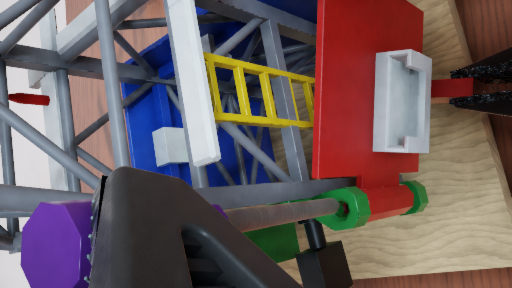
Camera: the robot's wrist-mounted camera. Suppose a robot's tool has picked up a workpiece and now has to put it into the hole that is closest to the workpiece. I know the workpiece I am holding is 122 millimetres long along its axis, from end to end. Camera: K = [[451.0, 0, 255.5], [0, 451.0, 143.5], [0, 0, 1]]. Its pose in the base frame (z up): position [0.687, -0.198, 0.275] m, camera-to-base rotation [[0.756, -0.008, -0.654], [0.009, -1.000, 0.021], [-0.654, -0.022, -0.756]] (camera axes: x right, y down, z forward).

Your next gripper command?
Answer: Swing the workpiece's rear end 10° to the far side, pivoting on its leading end. Shift the workpiece 2 mm toward the bottom of the picture and 2 mm to the far side. Then push it straight in.
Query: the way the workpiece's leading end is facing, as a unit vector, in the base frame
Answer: [-0.16, -0.03, -0.99]
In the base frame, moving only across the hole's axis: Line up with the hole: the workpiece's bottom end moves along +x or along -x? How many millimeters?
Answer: -x, 1 mm
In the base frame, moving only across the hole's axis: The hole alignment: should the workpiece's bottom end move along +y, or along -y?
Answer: -y
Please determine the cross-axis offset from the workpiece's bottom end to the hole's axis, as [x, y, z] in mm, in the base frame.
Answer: [-1.2, -2.2, 0.0]
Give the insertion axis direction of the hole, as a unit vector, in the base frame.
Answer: [0.00, 0.00, -1.00]
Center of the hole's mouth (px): [339, 209]
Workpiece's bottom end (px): [337, 204]
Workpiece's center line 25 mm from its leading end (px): [310, 209]
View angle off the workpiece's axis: 22°
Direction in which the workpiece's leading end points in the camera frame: [0.52, 0.05, 0.85]
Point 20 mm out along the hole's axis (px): [310, 214]
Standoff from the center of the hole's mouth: 4 mm
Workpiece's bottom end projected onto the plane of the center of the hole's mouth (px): [342, 204]
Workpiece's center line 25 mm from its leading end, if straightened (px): [299, 210]
